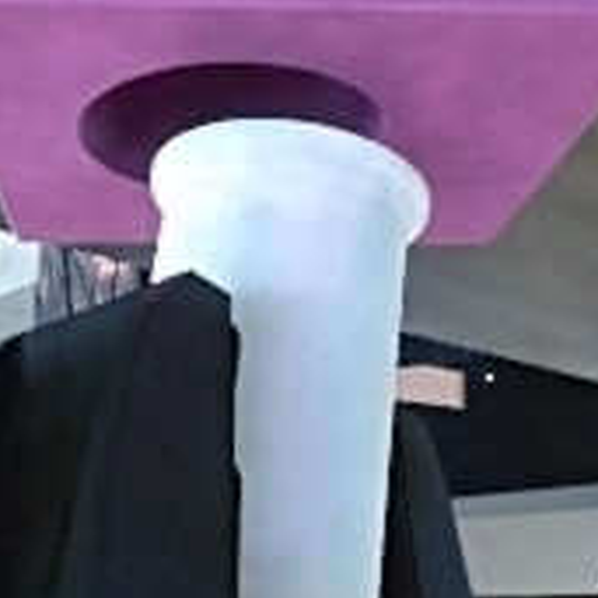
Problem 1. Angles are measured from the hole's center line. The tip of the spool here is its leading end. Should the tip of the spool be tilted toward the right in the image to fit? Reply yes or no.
no

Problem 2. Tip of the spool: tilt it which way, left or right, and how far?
9° to the left

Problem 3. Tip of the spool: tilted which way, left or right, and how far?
9° to the right

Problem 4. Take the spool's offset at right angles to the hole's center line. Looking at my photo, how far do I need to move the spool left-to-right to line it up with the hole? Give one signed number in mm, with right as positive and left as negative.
-6 mm

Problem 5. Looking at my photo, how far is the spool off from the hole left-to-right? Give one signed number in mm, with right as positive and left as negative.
+6 mm

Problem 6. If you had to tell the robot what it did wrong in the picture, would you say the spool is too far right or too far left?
I'd say it's too far right.

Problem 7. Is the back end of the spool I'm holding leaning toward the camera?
Yes.

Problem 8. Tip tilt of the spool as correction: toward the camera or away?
As correction, the tip should be tilted 5° toward the camera.

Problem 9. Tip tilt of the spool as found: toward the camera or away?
As found, the tip is tilted 5° away from the camera.
